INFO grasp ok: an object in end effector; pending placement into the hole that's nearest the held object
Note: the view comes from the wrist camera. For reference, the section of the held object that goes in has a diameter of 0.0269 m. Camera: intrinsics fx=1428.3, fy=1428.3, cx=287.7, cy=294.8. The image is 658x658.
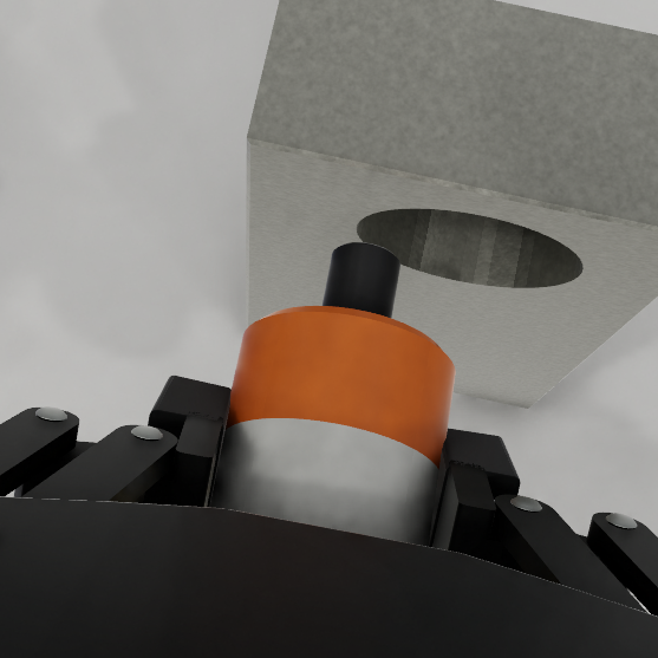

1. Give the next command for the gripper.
Swing the object's tail end 9.8° further from the camera, pivoting on its leading end. Shift the object 13.3 mm to the right and 18.3 mm further from the camera. Then guide it straight in.
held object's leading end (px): [366, 256]
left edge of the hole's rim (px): [356, 228]
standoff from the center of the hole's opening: 9.2 mm
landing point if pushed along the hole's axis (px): [380, 190]
